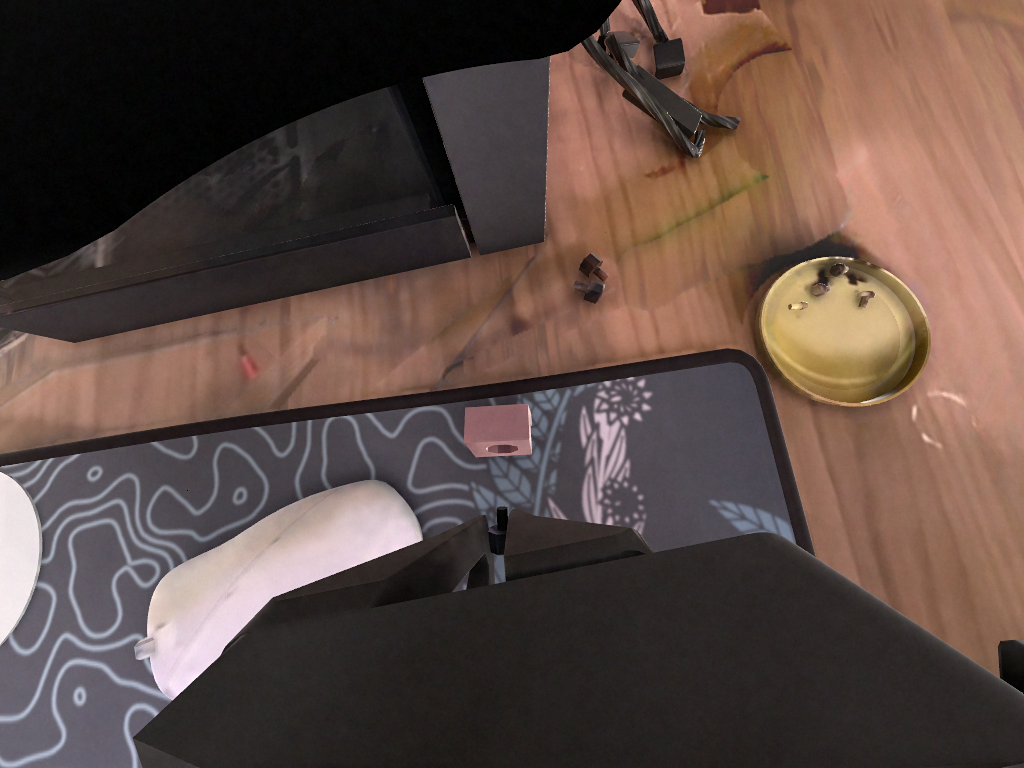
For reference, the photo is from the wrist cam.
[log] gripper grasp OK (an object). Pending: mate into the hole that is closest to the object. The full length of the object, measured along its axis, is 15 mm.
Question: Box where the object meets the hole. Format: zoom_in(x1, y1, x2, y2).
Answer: zoom_in(440, 420, 600, 580)
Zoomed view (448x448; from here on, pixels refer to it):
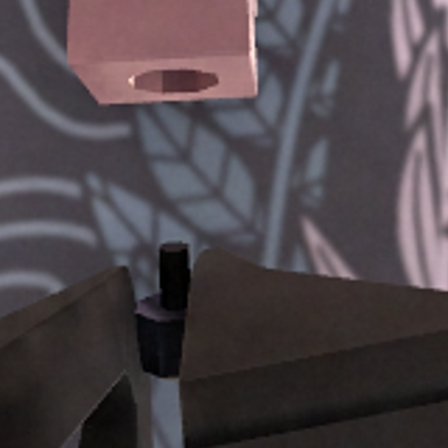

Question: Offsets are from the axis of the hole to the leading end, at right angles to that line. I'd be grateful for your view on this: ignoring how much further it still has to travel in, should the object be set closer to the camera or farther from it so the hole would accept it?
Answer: closer

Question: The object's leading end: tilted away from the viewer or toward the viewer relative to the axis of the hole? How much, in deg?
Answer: 23° toward
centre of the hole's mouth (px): x=174, y=81
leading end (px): x=173, y=246
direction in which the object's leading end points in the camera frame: [-0.04, -1.00, 0.07]
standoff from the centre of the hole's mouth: 18.5 mm
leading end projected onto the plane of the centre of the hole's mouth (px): x=172, y=98
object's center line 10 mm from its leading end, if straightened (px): x=175, y=336
